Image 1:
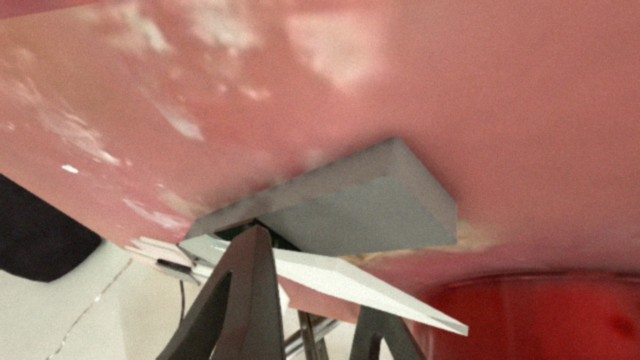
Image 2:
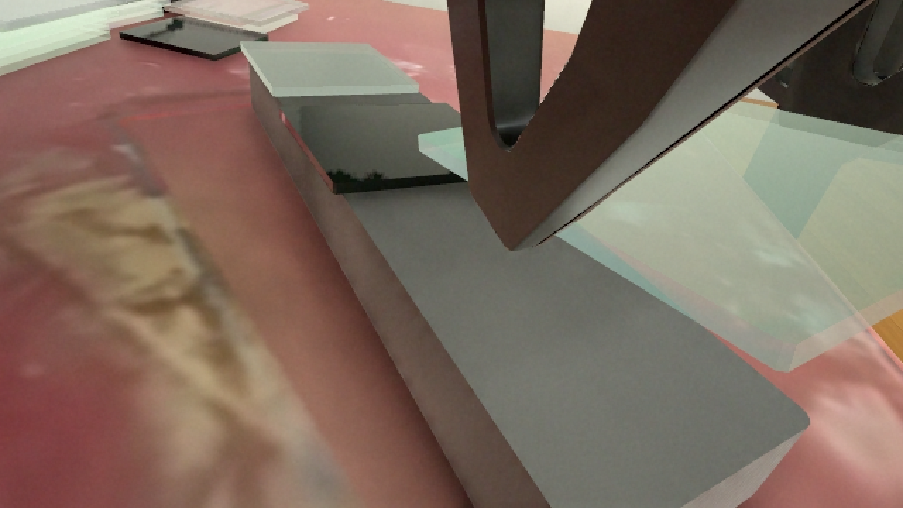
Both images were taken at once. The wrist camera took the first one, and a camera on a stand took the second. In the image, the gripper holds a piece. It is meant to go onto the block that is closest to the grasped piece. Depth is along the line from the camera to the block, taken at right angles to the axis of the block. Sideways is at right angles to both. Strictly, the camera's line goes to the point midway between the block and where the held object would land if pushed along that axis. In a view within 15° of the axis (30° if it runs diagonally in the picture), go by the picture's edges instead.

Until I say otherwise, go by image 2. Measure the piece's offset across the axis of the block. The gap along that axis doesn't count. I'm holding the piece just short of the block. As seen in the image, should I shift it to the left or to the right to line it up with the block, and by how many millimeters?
To the left, 19.2 mm
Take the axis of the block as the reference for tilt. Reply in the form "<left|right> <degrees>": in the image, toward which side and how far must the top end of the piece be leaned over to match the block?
right 12
